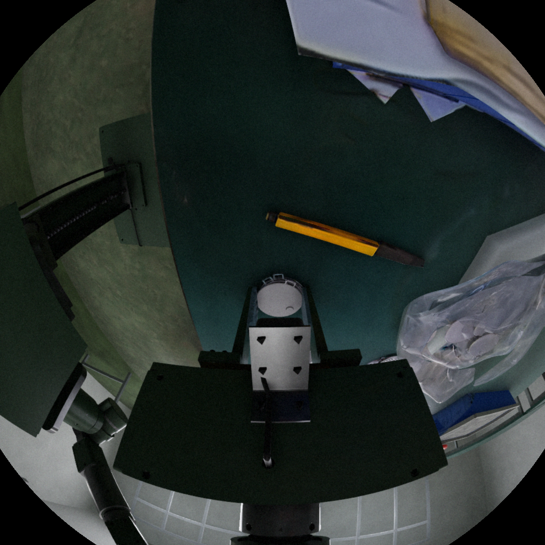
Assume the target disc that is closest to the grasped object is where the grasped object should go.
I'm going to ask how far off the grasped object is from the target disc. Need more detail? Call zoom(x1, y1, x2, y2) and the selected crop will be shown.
zoom(230, 250, 330, 350)
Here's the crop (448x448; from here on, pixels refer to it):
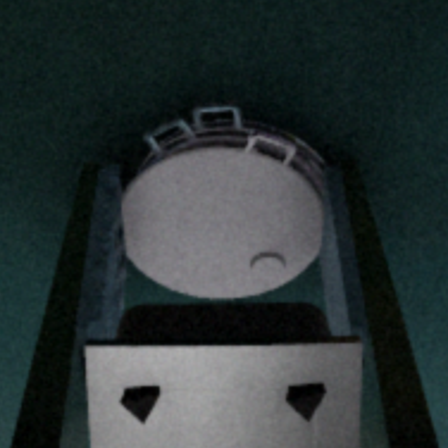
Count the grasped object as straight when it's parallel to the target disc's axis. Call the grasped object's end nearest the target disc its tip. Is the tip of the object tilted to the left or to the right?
The tip is tilted to the left.
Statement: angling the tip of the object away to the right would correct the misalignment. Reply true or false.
true
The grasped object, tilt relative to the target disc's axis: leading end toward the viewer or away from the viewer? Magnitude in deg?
0.7° toward
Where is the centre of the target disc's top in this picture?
(226, 207)
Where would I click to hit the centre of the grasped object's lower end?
(225, 216)
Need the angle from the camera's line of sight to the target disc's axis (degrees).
41.6
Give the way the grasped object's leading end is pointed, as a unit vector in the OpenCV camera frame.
[0.04, -0.59, 0.80]
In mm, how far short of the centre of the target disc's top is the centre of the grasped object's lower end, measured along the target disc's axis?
3 mm
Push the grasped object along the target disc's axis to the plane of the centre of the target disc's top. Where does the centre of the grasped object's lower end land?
(227, 207)
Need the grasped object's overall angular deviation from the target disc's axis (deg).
5.1
